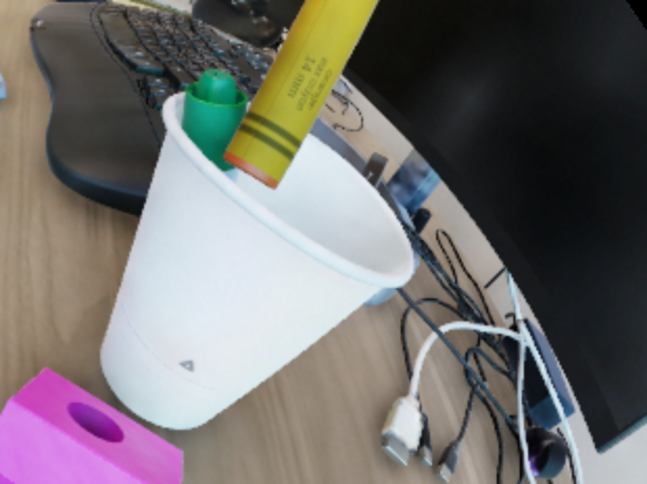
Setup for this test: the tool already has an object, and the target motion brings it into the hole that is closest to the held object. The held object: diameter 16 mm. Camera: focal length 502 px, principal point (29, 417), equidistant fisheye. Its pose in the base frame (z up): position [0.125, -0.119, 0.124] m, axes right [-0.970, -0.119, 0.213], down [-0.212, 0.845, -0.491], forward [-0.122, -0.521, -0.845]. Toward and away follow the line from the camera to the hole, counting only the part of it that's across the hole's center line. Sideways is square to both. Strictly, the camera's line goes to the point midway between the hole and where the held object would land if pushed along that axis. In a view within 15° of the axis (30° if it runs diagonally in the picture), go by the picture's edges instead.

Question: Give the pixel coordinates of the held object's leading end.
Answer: (248, 174)
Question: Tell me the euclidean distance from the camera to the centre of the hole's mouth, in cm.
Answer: 14.6 cm
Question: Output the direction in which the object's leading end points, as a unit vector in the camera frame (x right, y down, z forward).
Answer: [-0.37, 0.72, 0.58]
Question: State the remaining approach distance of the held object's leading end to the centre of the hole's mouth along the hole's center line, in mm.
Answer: 80.5 mm
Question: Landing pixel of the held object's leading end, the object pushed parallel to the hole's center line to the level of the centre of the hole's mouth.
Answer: (96, 426)
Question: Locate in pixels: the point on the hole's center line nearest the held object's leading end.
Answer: (244, 174)
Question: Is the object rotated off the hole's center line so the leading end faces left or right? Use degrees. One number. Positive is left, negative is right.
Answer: 0
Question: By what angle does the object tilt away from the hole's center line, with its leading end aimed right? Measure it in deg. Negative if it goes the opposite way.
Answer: 0
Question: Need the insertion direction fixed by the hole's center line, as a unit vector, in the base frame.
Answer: [0.21, 0.50, -0.84]
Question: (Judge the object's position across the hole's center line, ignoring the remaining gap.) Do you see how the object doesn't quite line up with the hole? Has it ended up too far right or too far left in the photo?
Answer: It's ended up too far right.
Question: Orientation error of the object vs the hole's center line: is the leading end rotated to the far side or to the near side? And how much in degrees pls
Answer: 11° to the far side
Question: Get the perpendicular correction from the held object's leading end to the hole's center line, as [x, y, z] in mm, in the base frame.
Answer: [-0.2, -2.7, -1.7]
